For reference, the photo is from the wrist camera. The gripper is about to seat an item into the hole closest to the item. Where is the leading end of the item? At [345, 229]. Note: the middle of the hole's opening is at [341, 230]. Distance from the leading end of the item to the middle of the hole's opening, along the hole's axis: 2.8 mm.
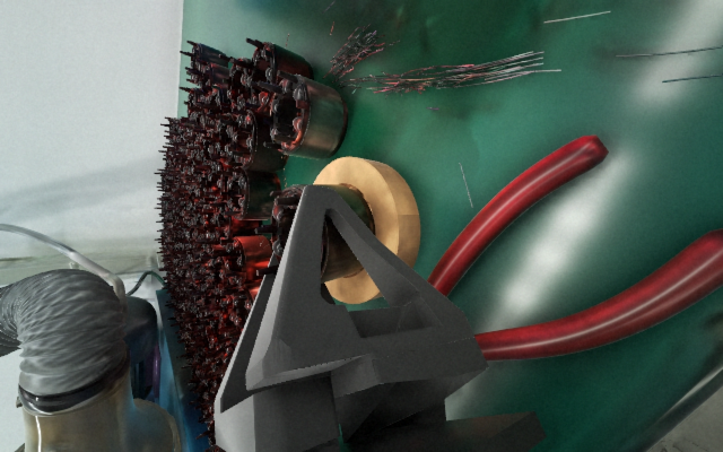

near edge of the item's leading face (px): [375, 228]
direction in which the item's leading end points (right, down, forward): [0.73, -0.10, 0.68]
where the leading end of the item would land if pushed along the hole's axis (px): [349, 229]
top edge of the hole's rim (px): [339, 183]
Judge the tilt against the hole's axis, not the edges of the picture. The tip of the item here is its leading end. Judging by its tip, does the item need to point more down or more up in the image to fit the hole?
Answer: down
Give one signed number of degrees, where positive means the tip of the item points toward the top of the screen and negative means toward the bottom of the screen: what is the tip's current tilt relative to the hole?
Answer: 4.0
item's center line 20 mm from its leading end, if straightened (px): [315, 230]
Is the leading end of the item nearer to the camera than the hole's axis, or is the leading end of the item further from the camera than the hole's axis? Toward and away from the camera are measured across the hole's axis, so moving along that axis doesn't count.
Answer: nearer
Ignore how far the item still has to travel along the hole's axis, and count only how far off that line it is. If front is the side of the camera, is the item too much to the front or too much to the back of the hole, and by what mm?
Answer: Too much to the front, 7 mm.
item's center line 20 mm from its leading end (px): [315, 233]
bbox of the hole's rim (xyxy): [315, 183, 374, 277]
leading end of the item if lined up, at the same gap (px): [337, 230]
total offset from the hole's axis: 7 mm
